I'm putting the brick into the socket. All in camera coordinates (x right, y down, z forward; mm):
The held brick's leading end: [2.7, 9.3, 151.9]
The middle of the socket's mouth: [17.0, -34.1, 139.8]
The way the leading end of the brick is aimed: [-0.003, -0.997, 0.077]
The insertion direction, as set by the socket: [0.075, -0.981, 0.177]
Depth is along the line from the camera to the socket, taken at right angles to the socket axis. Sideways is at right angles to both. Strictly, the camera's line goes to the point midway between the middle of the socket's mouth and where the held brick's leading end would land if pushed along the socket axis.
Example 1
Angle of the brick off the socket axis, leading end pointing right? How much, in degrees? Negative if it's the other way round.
-4

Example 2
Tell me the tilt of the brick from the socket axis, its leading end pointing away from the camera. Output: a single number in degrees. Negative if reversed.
-6

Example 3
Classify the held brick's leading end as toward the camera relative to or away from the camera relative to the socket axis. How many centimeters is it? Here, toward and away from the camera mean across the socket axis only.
Away, 1.91 cm

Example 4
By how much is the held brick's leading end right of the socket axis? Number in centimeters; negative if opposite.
-1.21
